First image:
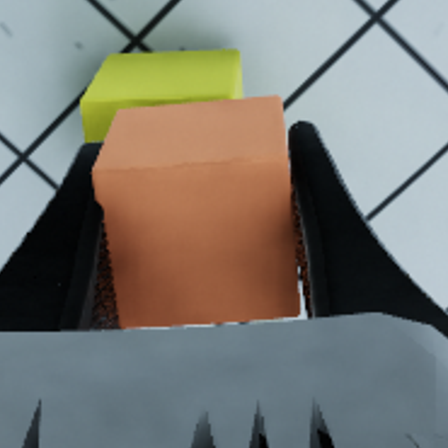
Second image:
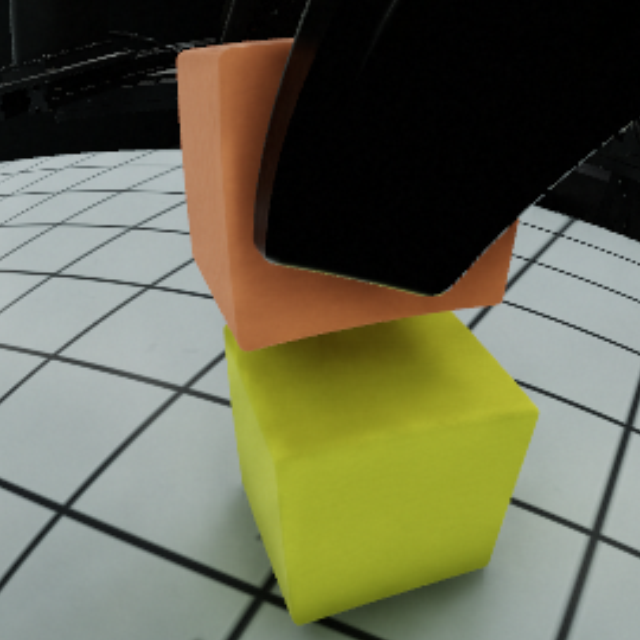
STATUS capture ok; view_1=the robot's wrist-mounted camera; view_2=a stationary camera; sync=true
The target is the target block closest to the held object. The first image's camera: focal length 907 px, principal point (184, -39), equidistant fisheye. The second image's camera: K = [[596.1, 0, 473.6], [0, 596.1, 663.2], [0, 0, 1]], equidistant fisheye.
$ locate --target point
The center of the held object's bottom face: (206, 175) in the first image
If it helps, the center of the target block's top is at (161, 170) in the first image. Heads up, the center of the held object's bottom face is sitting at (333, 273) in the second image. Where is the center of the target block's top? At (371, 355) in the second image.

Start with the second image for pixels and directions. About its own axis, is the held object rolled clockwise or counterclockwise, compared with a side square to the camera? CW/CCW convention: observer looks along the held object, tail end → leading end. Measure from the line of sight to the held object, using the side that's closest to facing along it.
Counterclockwise

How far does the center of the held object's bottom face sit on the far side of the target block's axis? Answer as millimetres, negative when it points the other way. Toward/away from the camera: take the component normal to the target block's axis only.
9.5

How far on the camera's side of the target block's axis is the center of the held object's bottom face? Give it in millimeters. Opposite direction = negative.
-9.5

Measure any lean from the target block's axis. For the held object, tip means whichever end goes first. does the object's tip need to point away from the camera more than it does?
yes

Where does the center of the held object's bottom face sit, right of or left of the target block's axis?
Left

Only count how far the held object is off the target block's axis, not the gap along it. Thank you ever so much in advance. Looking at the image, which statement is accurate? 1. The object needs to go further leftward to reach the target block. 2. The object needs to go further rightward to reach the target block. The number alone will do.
2

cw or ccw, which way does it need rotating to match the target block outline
cw

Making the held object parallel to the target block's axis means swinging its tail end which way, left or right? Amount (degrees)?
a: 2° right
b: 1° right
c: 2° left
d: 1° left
a

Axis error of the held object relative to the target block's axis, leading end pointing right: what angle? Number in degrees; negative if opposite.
2
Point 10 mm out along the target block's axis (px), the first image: (155, 189)
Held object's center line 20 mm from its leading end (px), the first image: (202, 216)
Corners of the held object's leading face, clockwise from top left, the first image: (115, 107), (281, 92), (294, 237), (137, 249)
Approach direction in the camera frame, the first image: [0.11, -0.21, 0.97]
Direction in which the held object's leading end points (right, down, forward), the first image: [0.07, -0.17, 0.98]
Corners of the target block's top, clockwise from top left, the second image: (220, 321), (436, 289), (546, 411), (275, 465)
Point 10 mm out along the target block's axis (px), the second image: (377, 290)
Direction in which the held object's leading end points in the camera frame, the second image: [-0.14, 0.49, 0.86]
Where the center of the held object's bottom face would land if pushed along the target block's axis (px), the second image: (331, 320)
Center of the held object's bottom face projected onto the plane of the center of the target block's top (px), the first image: (209, 159)
